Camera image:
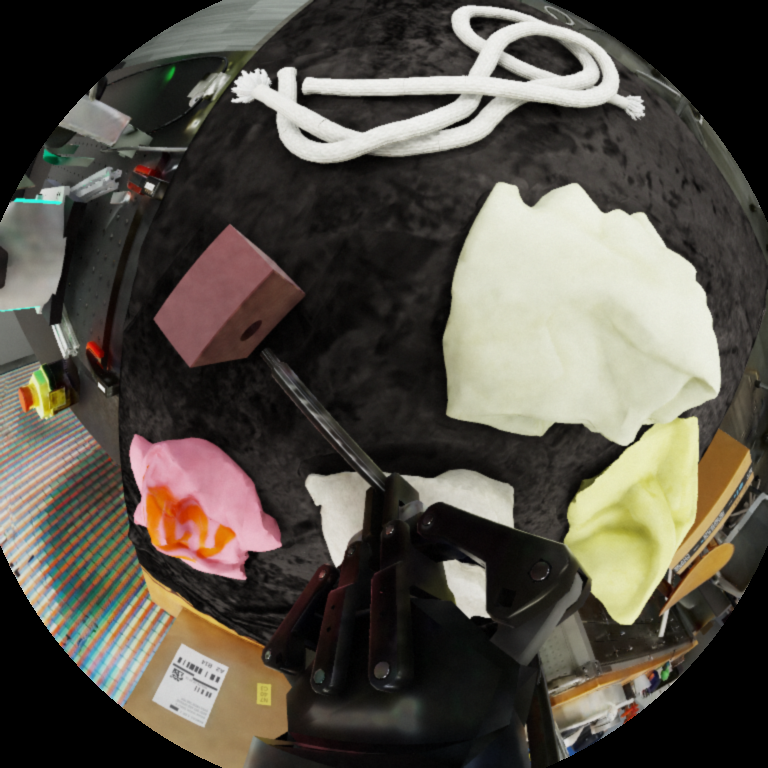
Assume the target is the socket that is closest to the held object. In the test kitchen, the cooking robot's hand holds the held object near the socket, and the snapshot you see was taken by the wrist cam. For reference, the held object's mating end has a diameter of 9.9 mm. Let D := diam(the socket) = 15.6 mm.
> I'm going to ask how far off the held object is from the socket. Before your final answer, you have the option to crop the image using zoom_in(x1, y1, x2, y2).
zoom_in(230, 300, 340, 410)
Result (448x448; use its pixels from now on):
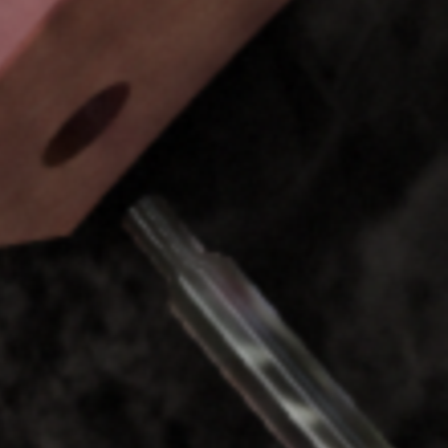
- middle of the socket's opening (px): (86, 125)
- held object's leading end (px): (140, 209)
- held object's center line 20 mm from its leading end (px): (234, 324)
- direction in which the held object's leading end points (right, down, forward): [-0.66, -0.75, -0.03]
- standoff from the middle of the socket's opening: 13.1 mm
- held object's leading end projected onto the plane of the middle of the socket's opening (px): (77, 139)
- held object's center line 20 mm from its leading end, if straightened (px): (244, 319)

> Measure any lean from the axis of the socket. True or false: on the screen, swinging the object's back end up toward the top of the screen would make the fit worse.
False

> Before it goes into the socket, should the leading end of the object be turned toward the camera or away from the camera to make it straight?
toward

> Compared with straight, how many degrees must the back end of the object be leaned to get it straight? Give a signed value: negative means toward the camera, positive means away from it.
+6.3°

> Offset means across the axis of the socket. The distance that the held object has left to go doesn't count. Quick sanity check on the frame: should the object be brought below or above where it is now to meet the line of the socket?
Above
